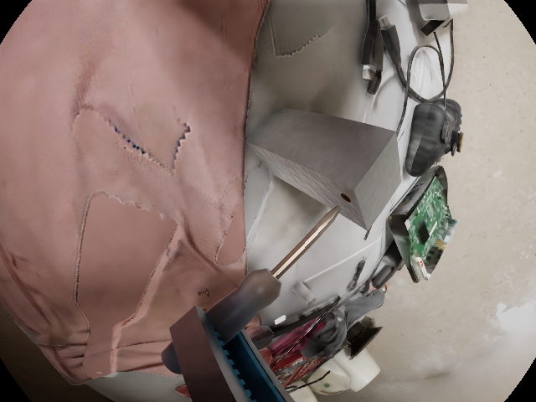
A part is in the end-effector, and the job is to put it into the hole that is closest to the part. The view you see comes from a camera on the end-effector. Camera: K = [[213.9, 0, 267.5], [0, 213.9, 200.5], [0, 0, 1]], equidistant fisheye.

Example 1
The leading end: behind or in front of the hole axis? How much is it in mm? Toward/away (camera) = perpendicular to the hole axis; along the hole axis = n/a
behind, 8.1 mm
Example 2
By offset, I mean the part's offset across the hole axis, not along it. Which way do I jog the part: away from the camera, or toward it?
toward
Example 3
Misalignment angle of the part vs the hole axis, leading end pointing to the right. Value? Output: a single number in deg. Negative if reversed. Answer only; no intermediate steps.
2
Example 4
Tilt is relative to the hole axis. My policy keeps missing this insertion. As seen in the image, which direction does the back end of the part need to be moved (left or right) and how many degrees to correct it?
Right, 2 degrees
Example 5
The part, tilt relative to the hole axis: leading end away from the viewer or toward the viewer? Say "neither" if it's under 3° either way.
neither
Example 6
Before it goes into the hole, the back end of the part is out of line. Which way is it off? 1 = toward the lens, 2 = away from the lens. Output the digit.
1
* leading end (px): (339, 206)
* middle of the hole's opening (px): (345, 197)
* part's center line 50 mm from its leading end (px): (248, 300)
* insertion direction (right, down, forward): [0.67, -0.74, 0.08]
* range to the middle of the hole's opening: 7.7 cm
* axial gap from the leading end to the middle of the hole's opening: 1.4 mm
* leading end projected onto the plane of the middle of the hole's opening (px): (342, 203)
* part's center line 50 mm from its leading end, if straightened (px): (253, 303)
